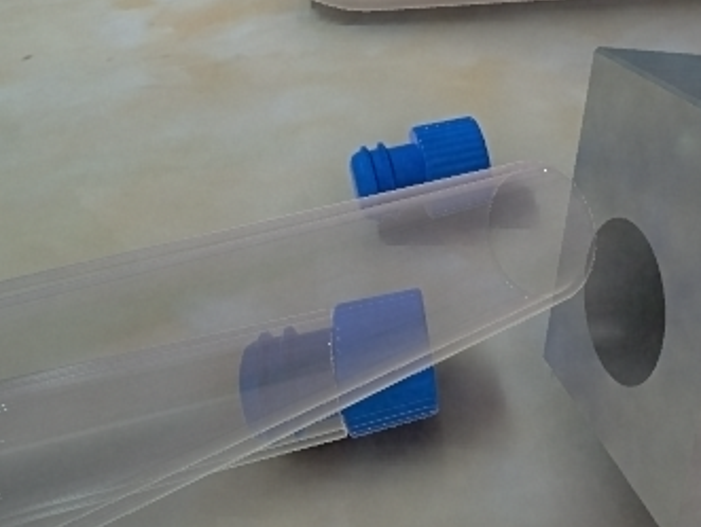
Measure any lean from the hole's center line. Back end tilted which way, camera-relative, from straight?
Toward the camera.
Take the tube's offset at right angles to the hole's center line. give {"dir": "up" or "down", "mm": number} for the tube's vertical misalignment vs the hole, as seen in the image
{"dir": "up", "mm": 7.8}
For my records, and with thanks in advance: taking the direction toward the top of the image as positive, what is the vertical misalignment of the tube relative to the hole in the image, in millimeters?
+7.8 mm
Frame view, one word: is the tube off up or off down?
up
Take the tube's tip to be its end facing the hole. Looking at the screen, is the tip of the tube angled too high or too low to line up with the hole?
Too high
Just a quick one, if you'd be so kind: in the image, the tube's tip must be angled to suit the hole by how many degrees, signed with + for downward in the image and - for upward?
+12°
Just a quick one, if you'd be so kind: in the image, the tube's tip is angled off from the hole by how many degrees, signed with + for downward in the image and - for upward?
-12°
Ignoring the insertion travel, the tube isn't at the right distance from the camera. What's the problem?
It's too far from the camera.
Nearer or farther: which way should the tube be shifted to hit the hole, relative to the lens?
Nearer
